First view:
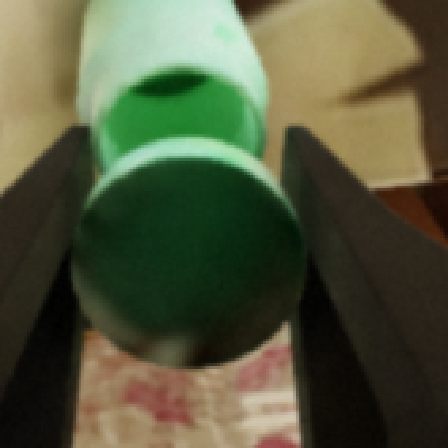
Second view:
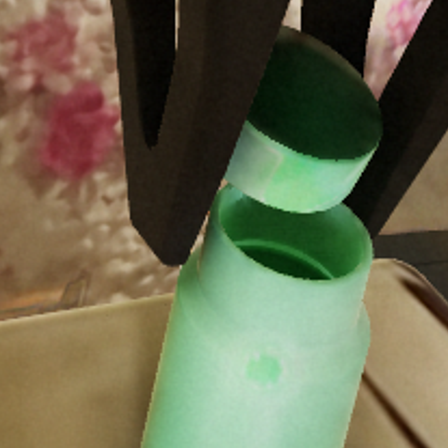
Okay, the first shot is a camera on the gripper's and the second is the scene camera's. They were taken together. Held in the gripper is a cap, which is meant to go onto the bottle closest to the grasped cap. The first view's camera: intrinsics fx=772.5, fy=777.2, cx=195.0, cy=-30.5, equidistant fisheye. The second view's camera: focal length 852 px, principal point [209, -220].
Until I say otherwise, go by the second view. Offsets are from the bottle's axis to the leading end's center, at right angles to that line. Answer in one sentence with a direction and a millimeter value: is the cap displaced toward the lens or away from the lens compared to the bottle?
It is displaced 8.1 mm away from the lens.
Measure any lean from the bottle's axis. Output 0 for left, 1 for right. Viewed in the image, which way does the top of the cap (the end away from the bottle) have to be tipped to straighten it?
0
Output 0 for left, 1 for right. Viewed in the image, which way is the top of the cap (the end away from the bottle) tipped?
1
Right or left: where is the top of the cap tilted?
right
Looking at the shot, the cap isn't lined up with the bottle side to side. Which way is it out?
Left
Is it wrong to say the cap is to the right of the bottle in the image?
Yes
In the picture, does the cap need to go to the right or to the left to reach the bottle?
It needs to go to the right.
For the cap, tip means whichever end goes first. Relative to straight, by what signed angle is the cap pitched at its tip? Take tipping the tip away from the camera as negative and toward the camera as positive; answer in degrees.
-10°
